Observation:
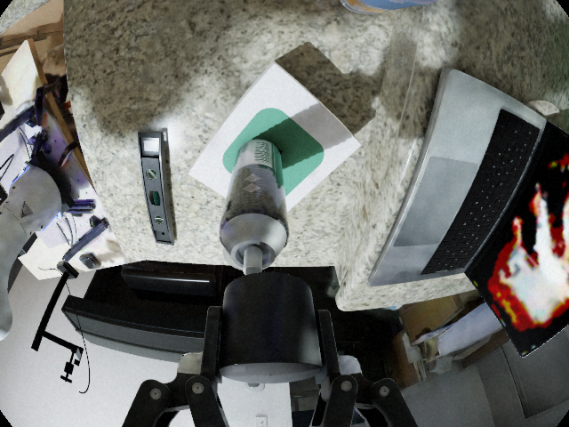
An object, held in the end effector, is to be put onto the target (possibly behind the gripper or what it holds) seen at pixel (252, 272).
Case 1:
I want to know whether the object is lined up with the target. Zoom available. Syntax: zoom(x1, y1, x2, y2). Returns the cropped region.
zoom(180, 240, 310, 370)
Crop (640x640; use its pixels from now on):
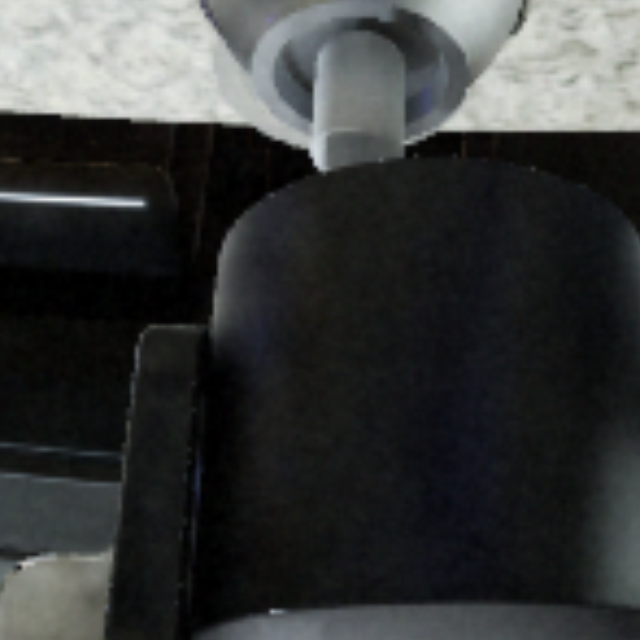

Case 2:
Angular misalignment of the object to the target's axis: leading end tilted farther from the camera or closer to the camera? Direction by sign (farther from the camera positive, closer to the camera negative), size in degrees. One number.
0

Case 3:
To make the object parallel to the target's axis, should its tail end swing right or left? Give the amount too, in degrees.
0°

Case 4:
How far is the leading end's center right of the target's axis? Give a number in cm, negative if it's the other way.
+0.94

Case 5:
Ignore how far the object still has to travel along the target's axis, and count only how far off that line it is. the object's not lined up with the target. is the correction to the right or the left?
to the left
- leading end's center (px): (433, 282)
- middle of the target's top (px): (357, 161)
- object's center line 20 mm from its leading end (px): (436, 433)
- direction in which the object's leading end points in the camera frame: [-0.06, -0.63, 0.78]
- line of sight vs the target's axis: 53°
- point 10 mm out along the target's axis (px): (355, 226)
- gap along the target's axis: 1.70 cm
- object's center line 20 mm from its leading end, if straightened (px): (437, 434)
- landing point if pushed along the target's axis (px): (430, 170)
